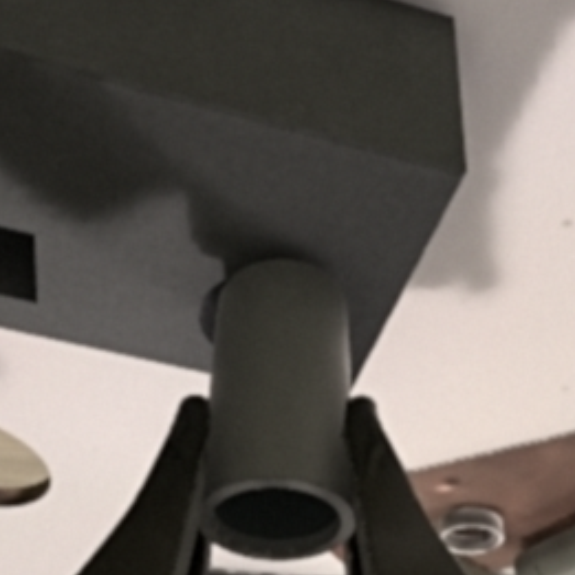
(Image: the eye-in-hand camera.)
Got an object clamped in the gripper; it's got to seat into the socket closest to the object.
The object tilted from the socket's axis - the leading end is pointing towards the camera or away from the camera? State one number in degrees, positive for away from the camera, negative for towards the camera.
3

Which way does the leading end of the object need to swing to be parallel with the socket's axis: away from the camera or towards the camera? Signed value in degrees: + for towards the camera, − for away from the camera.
3

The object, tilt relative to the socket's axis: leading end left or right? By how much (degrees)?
3° left

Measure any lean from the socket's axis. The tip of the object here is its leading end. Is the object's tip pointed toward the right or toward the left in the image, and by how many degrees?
Toward the left, 3°

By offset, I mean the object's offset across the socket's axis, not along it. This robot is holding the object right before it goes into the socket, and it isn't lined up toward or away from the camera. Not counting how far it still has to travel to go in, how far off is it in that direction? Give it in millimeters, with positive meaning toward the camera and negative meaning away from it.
+8.5 mm

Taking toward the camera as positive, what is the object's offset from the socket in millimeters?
8.5 mm

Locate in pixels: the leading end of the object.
[282, 309]

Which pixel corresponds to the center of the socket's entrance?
[263, 323]

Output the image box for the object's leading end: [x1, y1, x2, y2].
[218, 258, 346, 353]

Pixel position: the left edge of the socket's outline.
[197, 314]

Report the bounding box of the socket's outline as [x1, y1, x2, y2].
[198, 274, 329, 366]

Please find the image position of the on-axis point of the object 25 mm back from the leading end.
[279, 404]

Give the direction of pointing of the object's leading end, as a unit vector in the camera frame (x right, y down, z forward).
[0.03, -0.80, 0.60]

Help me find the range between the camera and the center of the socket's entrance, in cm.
16.5 cm

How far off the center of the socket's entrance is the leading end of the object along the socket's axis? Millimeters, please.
3.5 mm

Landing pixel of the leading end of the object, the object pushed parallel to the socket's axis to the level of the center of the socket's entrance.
[283, 296]
